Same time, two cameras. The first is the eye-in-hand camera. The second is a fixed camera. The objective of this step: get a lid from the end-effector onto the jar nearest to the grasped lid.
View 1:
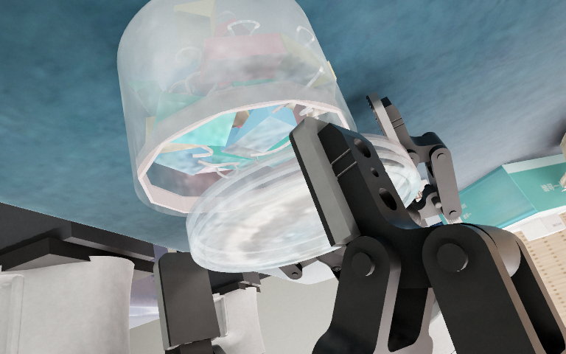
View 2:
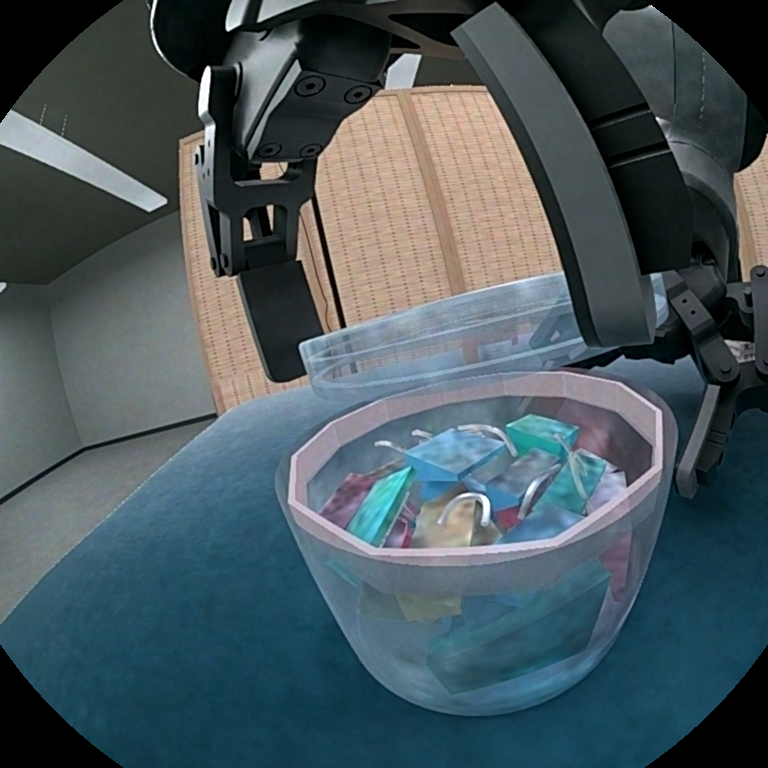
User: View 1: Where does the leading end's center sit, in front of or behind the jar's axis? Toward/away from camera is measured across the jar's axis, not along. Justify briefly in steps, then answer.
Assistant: View 1: leading end at x=300, y=204, jar at x=251, y=169
View 2: leading end at x=487, y=334, jar at x=471, y=421
Let g be the gap along the axis, d the offset away from view 1's camera, and s the offset to the right in view 1
s ≈ 16.1 mm
In view 1 it looks 21.3 mm out along the axis: 0.9 g + 0.44 d - 0.02 s = 21.3
In view 2 it looks 8.6 mm across the axis (right is positive): 0.99 d - 0.17 s = 8.6
Solving: g = 18.4 mm, d = 11.5 mm
Answer: behind

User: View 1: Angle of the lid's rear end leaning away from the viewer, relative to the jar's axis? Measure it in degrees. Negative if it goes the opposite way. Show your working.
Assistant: If it were straight, the lid would be seen about 72° from end-on
It's seen about 68° from end-on
Its rear end leans 72 - 68 = 4° toward the viewer, so its leading end points away from the viewer
Answer: -4

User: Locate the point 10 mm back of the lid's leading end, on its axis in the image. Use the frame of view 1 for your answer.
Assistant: x=307, y=224

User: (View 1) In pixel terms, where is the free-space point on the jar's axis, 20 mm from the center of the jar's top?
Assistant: x=263, y=210

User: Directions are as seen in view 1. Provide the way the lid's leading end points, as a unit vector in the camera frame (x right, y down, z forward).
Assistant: [-0.29, -0.84, 0.46]

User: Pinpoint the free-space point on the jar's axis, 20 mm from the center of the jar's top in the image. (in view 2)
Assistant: x=458, y=342

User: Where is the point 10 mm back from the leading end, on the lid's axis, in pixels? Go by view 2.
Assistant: x=478, y=300

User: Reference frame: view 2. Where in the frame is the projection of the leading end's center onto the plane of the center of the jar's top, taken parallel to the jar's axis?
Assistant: x=496, y=395

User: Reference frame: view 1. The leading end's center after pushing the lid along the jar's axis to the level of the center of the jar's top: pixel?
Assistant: x=288, y=168
